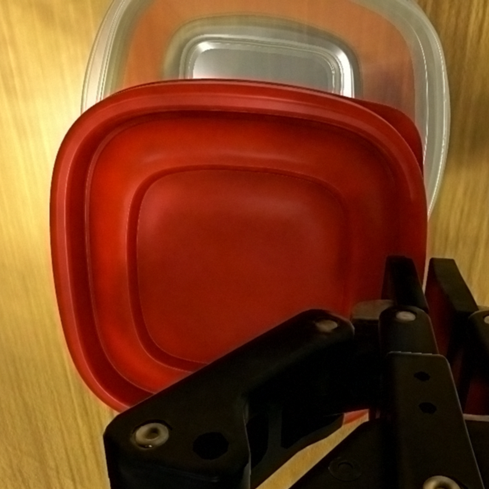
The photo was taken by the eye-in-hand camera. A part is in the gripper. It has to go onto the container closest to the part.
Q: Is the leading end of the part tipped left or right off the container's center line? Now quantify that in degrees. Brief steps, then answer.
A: Leading end at (248, 264)
10 mm back along its center line: (245, 275)
If it were straight, that would be at (251, 277)
The difference has a component of 4.6 px left
At about 3.28 px/mm, that's 4.6 / 3.28 = 1.4 mm
Its rear end leans asin(1.4 / 10) = 8° that way, so its leading end points right
So: right, 8°
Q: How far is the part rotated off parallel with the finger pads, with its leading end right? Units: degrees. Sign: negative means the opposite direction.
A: -2
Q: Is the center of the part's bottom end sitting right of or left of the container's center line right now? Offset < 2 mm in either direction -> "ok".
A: left
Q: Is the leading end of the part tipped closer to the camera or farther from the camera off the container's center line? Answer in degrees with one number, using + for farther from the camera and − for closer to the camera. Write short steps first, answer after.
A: Leading end at (248, 264)
10 mm back along its center line: (245, 275)
If it were straight, that would be at (251, 277)
The difference has a component of 2.8 px closer to the camera
At about 2.99 px/mm, that's 2.8 / 2.99 = 0.9 mm
Its rear end leans asin(0.9 / 10) = 5° that way, so its leading end points farther from the camera
So: 5
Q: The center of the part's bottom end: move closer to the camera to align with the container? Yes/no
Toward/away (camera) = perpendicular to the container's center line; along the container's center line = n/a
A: yes
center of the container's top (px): (279, 163)
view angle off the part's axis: 21°
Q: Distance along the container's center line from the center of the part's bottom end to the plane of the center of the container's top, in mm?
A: Hard to tell when looking along the axis: probably 0 to 17 mm. A look from the side would settle it.
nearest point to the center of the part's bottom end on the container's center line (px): (283, 170)
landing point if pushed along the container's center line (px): (246, 253)
